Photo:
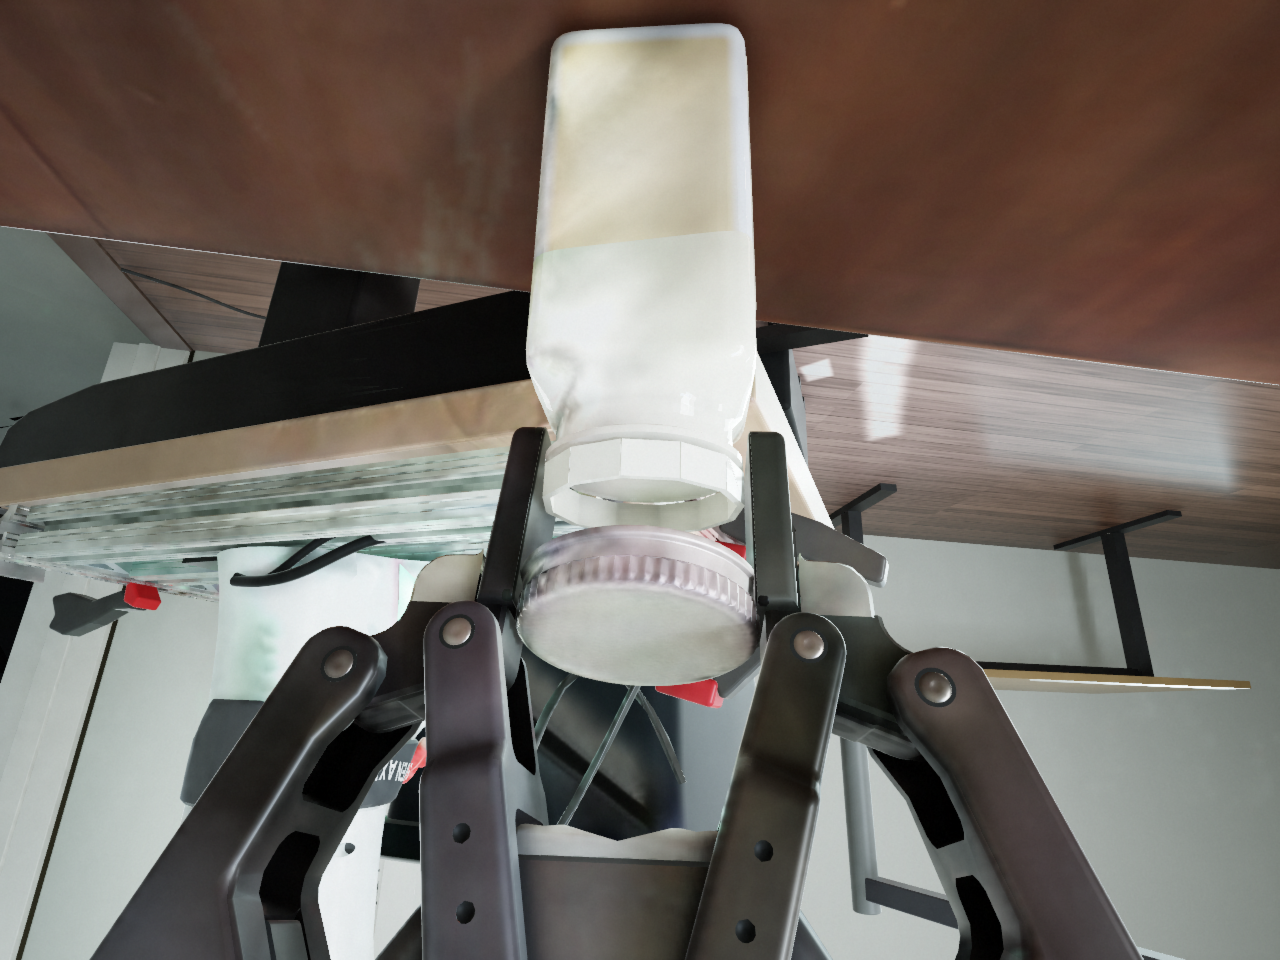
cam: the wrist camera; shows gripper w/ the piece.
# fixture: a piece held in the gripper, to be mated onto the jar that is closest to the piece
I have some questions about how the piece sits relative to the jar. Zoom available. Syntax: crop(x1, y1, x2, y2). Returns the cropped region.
crop(490, 410, 850, 770)
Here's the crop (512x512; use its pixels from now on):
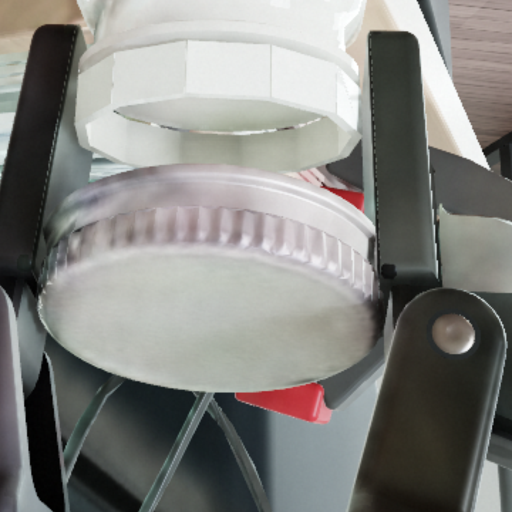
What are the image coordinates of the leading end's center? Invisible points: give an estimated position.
[212, 256]
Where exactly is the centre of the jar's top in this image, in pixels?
[217, 141]
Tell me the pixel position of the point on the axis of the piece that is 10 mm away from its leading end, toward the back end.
[208, 329]
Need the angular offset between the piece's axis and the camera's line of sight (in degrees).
62°
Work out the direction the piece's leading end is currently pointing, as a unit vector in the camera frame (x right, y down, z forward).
[0.05, -0.79, 0.61]
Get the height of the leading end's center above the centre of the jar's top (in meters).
0.0155 m
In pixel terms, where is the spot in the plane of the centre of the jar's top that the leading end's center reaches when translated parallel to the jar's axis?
[216, 141]
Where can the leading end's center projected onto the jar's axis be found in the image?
[213, 256]
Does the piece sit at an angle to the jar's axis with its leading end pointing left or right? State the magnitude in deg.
right, 1°
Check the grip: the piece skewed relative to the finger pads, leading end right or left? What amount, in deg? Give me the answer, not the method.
left, 1°
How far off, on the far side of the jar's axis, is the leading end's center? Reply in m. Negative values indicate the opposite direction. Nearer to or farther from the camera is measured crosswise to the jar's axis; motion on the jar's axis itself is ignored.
0.0001
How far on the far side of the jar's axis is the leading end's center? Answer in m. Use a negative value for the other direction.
0.0001
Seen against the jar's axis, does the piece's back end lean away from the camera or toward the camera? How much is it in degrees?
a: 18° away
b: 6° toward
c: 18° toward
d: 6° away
c
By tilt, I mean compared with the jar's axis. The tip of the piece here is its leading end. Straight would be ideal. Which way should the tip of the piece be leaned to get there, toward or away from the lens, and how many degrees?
Toward the lens, 18°
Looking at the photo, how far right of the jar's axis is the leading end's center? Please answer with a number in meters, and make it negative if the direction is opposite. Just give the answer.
-0.0001
